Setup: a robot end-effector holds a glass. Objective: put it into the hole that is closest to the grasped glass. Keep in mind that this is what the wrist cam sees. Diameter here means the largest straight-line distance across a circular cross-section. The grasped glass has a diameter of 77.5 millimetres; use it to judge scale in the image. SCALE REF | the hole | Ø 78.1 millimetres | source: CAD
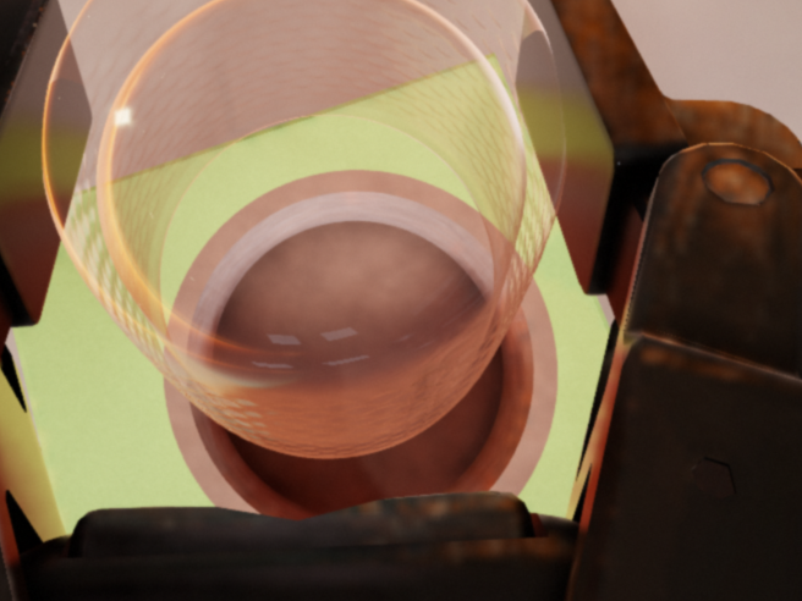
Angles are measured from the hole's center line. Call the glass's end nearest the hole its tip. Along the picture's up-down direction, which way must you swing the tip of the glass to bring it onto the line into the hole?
Upward

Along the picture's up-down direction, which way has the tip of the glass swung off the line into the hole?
Downward

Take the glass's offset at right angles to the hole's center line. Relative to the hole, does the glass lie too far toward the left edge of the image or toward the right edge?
It lies too far toward the left edge.

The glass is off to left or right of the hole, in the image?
Left

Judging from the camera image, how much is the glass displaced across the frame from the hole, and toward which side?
6.9 mm toward the left

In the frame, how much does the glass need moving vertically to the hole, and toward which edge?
18.8 mm, toward the bottom edge
